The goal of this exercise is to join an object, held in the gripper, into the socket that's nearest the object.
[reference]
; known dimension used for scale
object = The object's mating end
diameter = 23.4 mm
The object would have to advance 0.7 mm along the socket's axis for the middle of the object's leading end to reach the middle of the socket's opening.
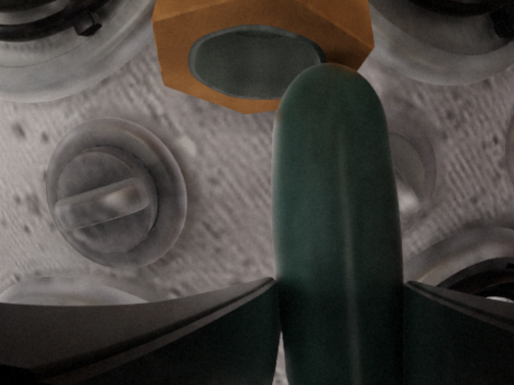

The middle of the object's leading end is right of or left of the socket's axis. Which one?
Right
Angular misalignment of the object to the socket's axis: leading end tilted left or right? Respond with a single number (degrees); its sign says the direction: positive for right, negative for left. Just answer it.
-1
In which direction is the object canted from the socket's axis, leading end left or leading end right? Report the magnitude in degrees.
1 degree left
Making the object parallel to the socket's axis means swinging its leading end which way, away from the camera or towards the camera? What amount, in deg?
3 degrees away
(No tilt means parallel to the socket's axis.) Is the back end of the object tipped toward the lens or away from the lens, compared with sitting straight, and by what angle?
Away from the lens, 3°
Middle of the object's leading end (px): [327, 67]
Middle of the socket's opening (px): [257, 68]
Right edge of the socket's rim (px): [322, 68]
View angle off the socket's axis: 59 degrees
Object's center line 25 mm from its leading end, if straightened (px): [333, 182]
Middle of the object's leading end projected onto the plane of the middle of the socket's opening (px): [327, 65]
